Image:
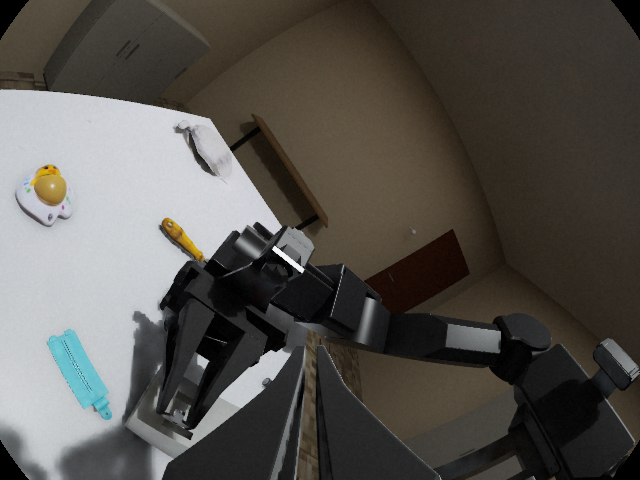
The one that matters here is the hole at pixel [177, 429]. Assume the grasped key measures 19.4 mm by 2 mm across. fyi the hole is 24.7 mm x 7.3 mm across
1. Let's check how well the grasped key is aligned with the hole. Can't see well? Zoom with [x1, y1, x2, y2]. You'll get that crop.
[120, 350, 250, 480]
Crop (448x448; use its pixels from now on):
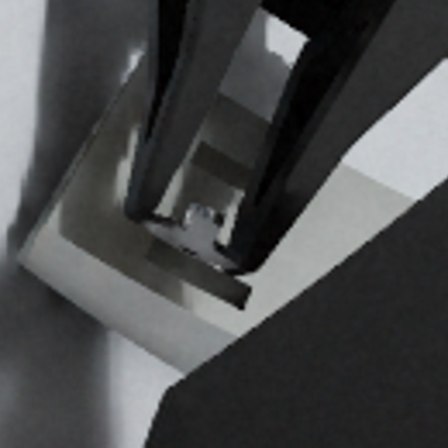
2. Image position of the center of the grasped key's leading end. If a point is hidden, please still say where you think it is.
[189, 249]
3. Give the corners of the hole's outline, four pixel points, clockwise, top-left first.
[155, 233], [252, 286], [243, 312], [144, 258]
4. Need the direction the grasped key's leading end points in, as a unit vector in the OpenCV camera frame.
[-0.53, 0.69, 0.49]
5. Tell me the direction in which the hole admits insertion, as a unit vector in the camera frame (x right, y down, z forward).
[-0.62, 0.74, 0.25]
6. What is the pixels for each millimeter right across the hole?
4.5
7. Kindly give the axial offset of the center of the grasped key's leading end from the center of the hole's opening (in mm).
29 mm
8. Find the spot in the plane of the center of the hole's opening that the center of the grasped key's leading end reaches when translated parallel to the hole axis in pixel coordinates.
[156, 285]
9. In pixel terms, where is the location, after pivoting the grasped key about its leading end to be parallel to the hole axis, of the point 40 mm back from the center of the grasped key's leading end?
[252, 180]
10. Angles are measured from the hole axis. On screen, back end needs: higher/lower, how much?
Higher, 14°
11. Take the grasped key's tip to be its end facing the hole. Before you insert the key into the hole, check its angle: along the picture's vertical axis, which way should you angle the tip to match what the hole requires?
Down
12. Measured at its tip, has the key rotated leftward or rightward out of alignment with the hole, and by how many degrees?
Rightward, 5°
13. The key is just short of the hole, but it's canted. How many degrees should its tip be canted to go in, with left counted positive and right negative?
+5°
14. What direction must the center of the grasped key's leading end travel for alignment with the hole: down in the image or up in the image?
up
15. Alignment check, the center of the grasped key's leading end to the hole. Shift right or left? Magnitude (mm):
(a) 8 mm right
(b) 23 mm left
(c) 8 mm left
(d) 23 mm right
a
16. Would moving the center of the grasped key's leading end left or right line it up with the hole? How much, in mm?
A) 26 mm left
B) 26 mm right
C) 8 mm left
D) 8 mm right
D
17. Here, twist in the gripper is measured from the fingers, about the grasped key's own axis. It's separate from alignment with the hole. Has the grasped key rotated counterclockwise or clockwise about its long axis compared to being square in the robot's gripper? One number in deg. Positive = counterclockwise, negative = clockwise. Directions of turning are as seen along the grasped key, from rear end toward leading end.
1
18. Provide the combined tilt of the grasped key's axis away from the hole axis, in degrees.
15°
